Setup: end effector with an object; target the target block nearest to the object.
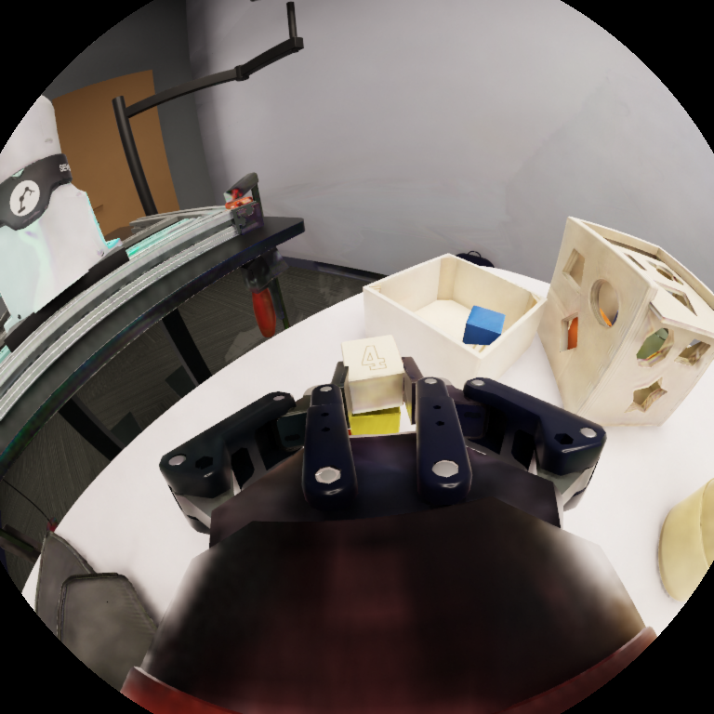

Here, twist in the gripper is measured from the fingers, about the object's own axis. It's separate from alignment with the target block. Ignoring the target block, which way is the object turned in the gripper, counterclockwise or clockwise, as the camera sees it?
It's turned counterclockwise in the gripper.
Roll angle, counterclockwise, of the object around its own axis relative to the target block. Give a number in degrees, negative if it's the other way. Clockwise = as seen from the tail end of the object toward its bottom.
6
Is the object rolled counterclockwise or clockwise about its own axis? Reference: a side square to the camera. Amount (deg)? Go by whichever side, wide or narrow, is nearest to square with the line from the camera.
Counterclockwise, 7°
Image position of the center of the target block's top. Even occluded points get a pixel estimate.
(373, 395)
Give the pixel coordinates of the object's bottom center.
(373, 390)
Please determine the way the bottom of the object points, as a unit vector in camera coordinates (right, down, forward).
[0.09, 0.72, 0.69]
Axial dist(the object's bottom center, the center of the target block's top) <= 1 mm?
No
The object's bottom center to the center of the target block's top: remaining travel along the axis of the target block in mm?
4.7 mm
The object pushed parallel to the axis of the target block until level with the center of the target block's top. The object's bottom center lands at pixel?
(373, 395)
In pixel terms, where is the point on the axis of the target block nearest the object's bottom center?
(372, 390)
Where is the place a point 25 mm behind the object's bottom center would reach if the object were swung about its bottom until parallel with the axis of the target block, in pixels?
(372, 359)
